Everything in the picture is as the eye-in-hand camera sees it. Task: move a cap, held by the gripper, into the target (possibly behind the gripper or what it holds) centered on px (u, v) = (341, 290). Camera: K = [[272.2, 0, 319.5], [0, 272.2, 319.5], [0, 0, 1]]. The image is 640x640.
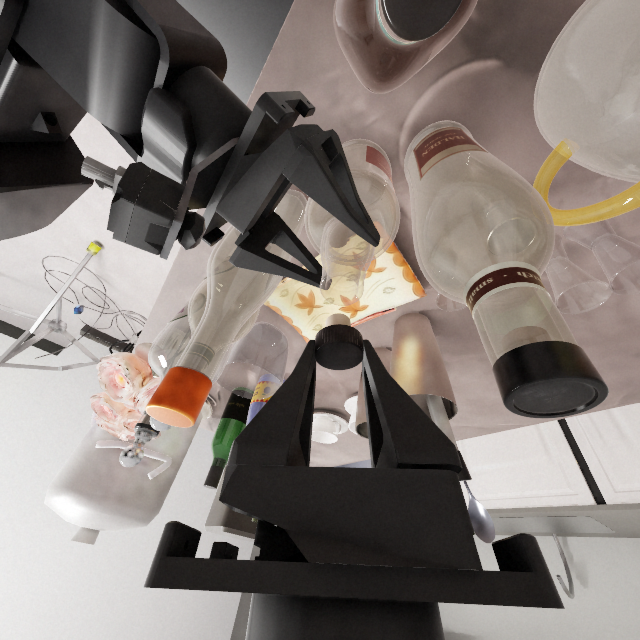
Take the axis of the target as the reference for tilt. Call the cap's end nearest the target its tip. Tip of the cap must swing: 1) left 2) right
2

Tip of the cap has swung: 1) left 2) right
1

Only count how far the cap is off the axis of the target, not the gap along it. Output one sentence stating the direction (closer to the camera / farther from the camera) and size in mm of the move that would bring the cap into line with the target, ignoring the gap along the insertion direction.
Move it 2.8 mm closer to the camera.
